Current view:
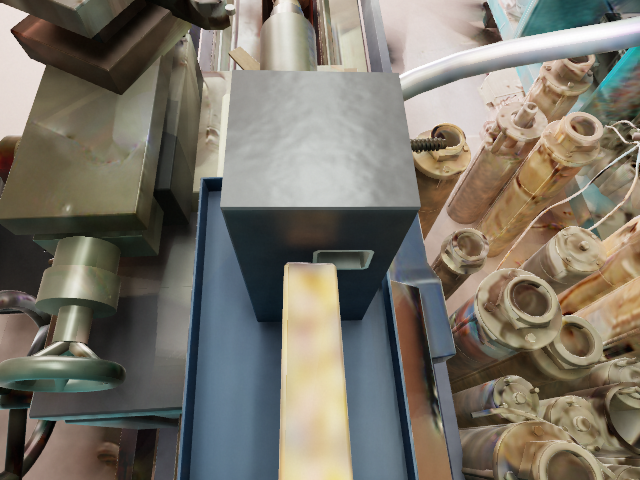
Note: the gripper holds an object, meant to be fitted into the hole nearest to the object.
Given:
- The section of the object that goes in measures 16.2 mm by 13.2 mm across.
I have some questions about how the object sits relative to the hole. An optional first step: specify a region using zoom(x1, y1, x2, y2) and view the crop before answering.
zoom(190, 150, 500, 460)
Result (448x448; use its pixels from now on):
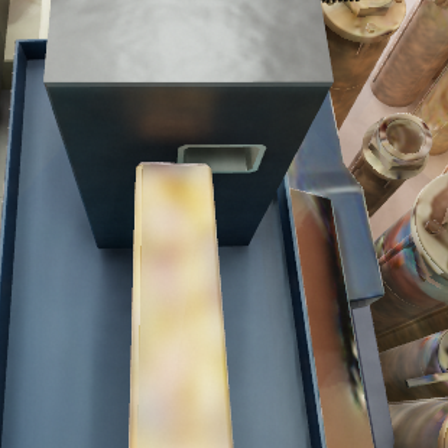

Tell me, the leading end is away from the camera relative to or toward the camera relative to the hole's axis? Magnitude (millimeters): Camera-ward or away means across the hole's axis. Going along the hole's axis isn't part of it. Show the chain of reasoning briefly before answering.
Leading end at (172, 175), hole at (219, 159)
Gap along the axis ≈ 7.0 mm
Pushed straight in, it lands at (171, 145)
Its miss has a component of 15.6 px toward the camera
Scale that way ≈ 1.8 px/mm
Offset = 15.6 / 1.8 = 8.7 mm
Answer: Toward, 8.7 mm

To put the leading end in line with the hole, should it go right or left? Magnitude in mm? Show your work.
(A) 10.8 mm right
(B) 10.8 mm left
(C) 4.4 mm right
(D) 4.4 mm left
Leading end at (172, 175), hole at (219, 159)
Gap along the axis ≈ 7.0 mm
Pushed straight in, it lands at (171, 145)
Its miss has a component of 47.5 px left
Scale that way ≈ 4.41 px/mm
Offset = 47.5 / 4.41 = 10.8 mm
Answer: A

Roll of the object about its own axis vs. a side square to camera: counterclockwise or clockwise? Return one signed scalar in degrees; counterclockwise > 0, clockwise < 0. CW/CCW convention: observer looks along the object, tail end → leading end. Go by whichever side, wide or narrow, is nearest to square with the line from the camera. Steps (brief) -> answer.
Across its leading end, its midline runs from (135, 174) to (207, 176)
Square to the camera, that would run from (136, 176) to (208, 174)
So it's rolled about 5° clockwise
Answer: -5

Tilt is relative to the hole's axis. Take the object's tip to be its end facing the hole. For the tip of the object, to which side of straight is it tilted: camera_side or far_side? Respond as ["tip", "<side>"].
["tip", "far_side"]

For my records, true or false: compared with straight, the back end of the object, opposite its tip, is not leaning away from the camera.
True

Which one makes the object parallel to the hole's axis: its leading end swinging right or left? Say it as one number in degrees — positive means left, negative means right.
0
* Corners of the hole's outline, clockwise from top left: (184, 147), (260, 146), (251, 170), (181, 171)
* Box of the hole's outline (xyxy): [181, 146, 260, 171]
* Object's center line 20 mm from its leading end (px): (173, 264)
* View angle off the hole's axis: 67 deg
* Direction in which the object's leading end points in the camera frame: [-0.03, -0.84, 0.54]
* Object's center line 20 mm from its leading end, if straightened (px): (174, 268)
